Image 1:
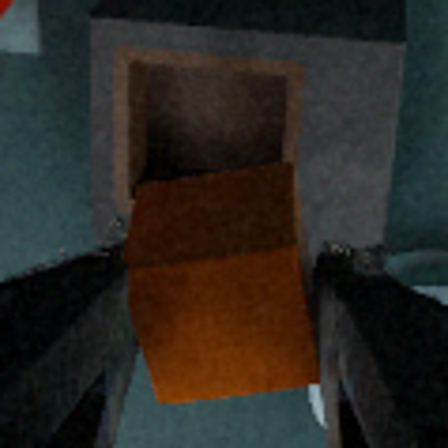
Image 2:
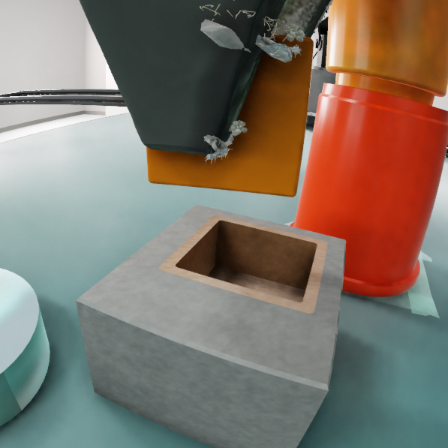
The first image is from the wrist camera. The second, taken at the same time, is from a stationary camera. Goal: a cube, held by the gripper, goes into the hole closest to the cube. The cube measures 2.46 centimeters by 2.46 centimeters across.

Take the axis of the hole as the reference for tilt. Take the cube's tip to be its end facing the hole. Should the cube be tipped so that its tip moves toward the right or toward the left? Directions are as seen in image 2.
Its tip should move toward the left.
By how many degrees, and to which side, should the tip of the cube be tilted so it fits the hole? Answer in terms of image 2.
2° to the left
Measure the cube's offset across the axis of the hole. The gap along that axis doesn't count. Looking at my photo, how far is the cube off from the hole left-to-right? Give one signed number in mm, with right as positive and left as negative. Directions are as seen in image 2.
-8 mm
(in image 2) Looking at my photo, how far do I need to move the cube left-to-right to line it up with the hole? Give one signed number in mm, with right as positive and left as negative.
+8 mm
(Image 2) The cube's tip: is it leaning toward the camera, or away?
away
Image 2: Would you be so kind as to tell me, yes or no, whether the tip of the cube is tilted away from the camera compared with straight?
Yes
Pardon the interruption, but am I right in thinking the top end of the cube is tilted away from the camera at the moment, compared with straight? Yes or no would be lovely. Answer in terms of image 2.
No
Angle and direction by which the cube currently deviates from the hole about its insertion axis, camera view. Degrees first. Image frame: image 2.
13° counterclockwise
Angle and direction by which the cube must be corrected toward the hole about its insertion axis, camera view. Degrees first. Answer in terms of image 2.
13° clockwise
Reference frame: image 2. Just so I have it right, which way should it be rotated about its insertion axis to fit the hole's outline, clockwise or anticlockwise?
Clockwise
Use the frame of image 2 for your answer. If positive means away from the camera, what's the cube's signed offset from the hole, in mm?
-6 mm
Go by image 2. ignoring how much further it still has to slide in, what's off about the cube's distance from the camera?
it's too close
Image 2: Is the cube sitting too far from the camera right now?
No
